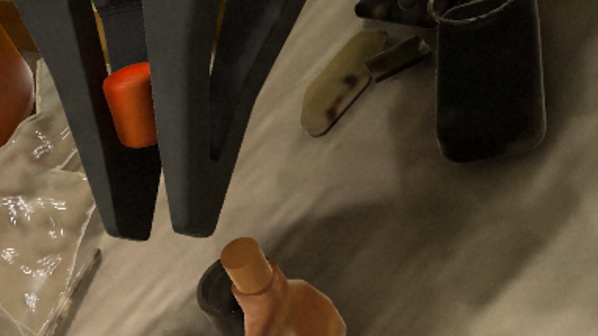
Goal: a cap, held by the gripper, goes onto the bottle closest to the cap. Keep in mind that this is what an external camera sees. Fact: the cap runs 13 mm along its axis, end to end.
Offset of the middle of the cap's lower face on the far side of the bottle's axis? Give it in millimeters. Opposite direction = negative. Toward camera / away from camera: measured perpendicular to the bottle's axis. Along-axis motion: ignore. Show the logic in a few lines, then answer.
Bottom at (151, 135), bottle at (239, 252)
Gap along the axis ≈ 35.4 mm
Pushed straight on, it lands at (220, 245)
Its miss has a component of 16.3 px to the far side
Scale that way ≈ 2.97 px/mm
Offset = 16.3 / 2.97 = 5.5 mm
Final answer: 5.5

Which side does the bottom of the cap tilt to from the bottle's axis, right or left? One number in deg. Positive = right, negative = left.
-13

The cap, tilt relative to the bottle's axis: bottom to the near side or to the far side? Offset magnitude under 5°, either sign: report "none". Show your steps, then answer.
If it were straight, the cap would be seen about 57° from end-on
It's seen about 70° from end-on
Its back end leans 70 - 57 = 13° to the far side, so its bottom points to the near side
Final answer: Near side

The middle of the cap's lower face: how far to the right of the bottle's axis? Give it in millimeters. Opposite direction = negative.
-2.8

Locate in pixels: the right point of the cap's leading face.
(180, 124)

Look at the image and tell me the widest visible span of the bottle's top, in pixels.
41 px

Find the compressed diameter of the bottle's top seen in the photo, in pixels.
28 px

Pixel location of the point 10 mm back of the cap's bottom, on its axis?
(135, 88)

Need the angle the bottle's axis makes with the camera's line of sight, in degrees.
46°

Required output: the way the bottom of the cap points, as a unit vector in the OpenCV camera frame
[0.29, 0.81, 0.51]

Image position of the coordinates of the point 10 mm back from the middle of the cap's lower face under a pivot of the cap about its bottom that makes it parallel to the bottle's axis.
(127, 97)
